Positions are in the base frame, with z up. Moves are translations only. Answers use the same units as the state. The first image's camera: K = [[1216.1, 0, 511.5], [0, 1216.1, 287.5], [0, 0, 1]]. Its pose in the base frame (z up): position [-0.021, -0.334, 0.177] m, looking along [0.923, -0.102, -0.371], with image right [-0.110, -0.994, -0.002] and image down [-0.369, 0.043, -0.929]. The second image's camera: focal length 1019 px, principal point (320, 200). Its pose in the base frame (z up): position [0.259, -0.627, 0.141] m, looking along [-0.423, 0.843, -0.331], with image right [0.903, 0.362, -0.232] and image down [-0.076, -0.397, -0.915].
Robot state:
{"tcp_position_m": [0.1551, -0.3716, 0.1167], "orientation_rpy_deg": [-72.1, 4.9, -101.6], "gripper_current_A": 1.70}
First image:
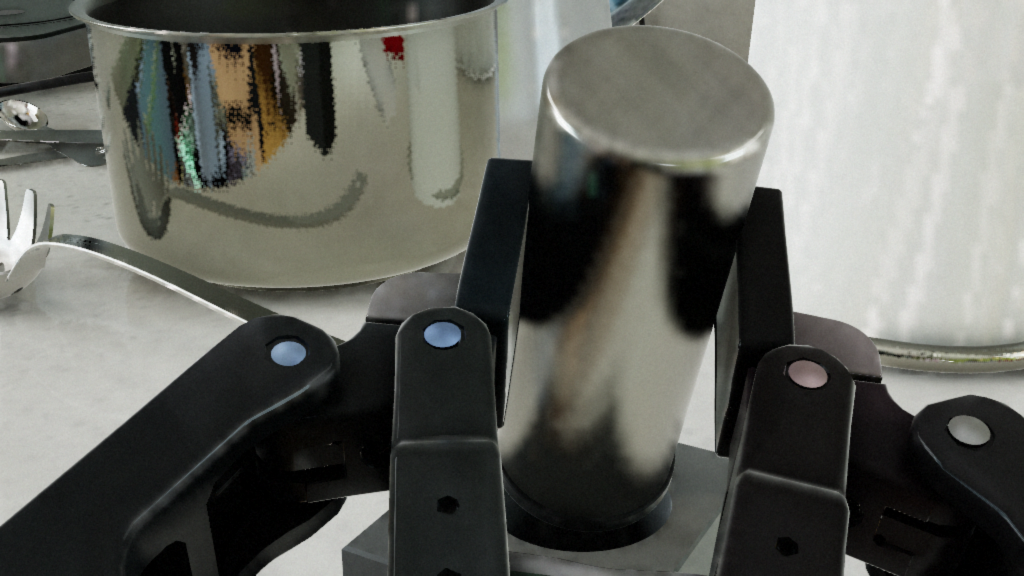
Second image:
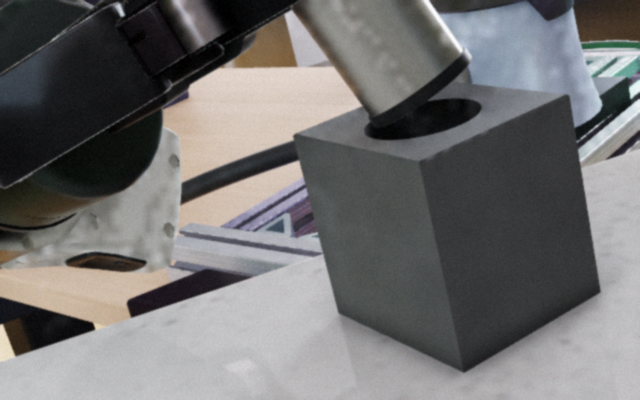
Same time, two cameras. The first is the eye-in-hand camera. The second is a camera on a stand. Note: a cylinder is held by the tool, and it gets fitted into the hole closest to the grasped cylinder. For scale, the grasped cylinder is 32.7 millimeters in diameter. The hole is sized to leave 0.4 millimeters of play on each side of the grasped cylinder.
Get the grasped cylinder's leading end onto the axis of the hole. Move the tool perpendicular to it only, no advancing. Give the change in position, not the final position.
[-0.0023, 0.0009, 0.0000]
